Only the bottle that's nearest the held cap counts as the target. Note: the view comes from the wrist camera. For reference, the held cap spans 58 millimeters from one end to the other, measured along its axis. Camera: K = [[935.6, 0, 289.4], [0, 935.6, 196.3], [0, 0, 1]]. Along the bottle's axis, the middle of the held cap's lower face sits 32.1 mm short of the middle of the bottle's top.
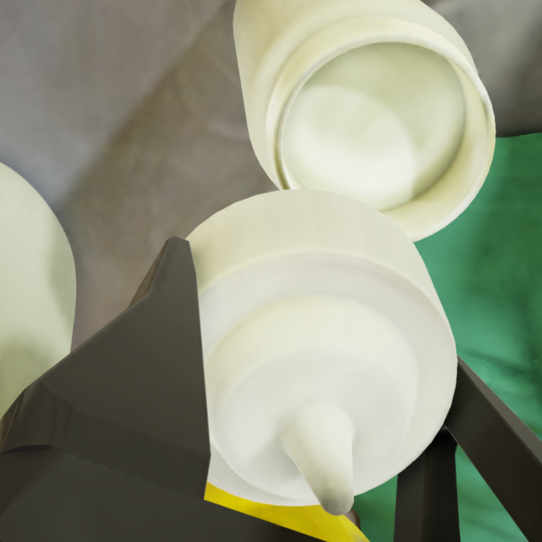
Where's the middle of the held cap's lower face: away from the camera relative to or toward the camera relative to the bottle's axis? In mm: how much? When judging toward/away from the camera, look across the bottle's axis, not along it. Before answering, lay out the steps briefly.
Leading end at (294, 316), bottle at (385, 145)
Gap along the axis ≈ 32.1 mm
Pushed straight on, it lands at (281, 249)
Its miss has a component of 62.1 px away from the camera
Scale that way ≈ 4.16 px/mm
Offset = 62.1 / 4.16 = 14.9 mm
=> Away, 14.9 mm

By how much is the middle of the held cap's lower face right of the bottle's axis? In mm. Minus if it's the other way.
-29.6

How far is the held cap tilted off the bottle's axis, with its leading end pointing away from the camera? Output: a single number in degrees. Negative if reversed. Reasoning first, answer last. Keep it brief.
If it were straight, the held cap would be seen about 28° from end-on
It's seen about 32° from end-on
Its rear end leans 32 - 28 = 4° away from the camera, so its leading end points toward the camera
=> -4
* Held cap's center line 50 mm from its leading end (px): (327, 495)
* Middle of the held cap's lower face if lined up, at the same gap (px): (416, 197)
